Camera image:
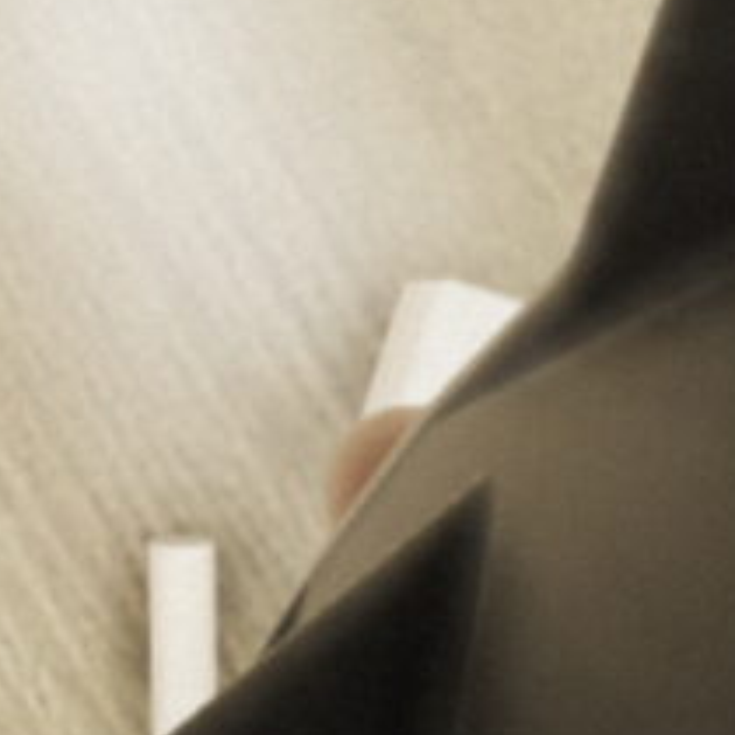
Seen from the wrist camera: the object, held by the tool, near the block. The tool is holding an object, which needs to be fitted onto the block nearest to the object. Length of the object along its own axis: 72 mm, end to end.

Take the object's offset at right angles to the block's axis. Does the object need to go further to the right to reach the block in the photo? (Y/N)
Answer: Y
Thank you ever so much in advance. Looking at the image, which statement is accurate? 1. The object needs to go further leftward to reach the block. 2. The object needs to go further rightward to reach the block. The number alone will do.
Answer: 2
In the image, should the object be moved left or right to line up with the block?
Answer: Right
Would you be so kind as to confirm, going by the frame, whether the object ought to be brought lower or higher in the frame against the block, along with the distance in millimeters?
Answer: Higher, 4 mm
